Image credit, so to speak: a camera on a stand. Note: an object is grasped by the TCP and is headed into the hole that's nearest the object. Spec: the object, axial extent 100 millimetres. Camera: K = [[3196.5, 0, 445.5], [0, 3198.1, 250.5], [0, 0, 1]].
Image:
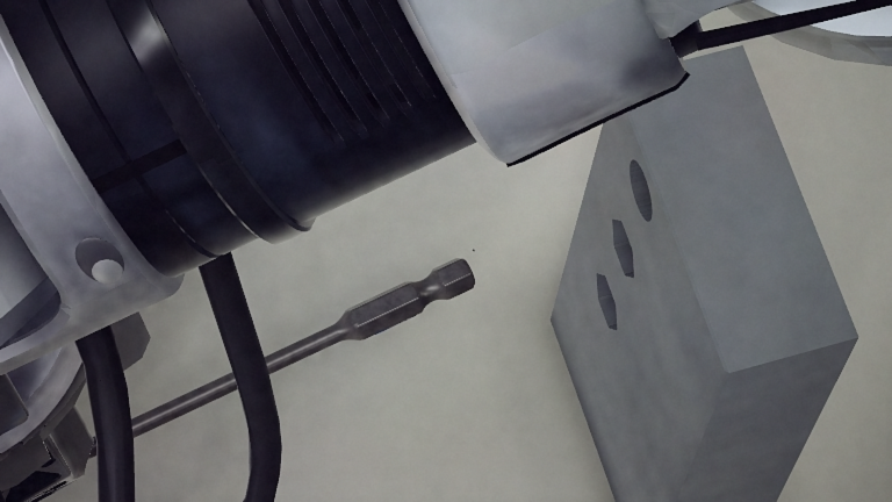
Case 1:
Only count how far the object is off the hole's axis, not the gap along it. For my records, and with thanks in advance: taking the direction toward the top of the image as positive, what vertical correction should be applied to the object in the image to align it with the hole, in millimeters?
-3.5 mm

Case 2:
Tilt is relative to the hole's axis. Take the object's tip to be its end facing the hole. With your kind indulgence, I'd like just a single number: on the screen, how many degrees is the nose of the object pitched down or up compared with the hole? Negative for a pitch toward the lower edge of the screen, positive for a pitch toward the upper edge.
+10°

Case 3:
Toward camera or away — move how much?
3.6 mm toward the camera.

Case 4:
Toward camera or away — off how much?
3.6 mm away from the camera.

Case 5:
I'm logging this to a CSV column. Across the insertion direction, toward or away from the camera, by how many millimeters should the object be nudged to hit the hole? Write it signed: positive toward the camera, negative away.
3.6
